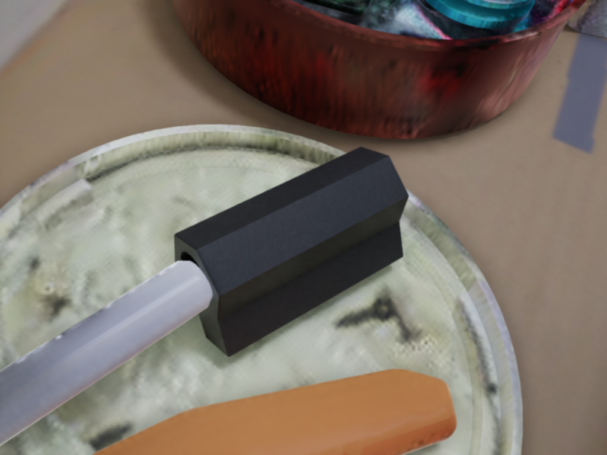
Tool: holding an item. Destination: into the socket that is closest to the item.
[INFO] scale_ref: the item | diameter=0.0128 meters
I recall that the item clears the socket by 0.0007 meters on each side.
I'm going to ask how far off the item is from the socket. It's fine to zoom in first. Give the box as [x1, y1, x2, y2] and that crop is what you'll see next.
[0, 160, 290, 450]
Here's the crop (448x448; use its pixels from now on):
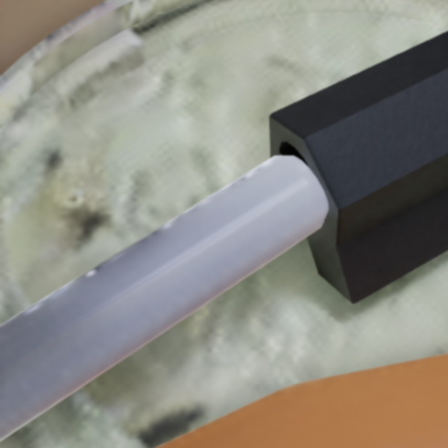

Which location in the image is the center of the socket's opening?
[302, 182]

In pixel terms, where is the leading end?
[308, 184]

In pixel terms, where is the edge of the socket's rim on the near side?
[314, 176]

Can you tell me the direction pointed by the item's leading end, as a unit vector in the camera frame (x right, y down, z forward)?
[0.75, -0.49, 0.45]

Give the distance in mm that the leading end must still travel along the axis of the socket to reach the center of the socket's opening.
1.5 mm

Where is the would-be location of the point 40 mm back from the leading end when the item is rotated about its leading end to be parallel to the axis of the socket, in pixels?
[55, 313]

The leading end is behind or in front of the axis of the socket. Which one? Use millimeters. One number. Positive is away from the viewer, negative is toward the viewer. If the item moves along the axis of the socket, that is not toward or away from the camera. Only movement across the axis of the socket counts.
-7.2

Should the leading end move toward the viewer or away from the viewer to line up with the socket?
Away

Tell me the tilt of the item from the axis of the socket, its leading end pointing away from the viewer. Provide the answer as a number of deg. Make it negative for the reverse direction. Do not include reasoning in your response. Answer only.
1

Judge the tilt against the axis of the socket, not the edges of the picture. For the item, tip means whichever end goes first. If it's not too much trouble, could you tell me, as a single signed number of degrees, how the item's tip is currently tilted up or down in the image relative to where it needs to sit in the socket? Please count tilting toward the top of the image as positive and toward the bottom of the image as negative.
+6°

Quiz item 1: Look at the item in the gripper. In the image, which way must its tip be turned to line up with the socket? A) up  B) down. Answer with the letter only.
B

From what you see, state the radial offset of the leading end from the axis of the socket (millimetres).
7.2 mm
